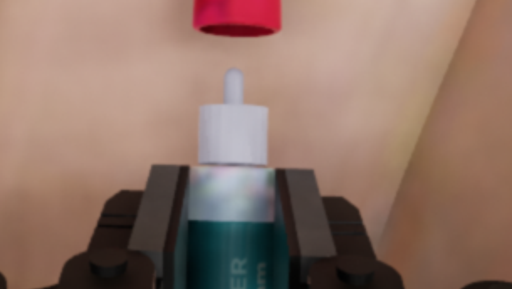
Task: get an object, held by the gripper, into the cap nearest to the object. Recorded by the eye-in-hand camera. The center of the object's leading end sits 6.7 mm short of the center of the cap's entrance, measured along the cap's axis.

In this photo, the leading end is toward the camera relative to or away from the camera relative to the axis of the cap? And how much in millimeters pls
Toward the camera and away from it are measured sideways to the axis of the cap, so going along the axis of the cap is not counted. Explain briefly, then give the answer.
Leading end at (234, 67), cap at (236, 30)
Gap along the axis ≈ 6.7 mm
Pushed straight in, it lands at (235, 31)
Its miss has a component of 1.4 px away from the camera
Scale that way ≈ 0.86 px/mm
Offset = 1.4 / 0.86 = 1.6 mm
=> Away, 1.6 mm
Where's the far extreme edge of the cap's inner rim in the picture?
(236, 35)
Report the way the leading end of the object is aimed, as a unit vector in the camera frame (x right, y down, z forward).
[0.02, -0.99, 0.15]
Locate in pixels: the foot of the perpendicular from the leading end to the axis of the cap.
(235, 66)
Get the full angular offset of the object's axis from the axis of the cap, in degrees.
1°
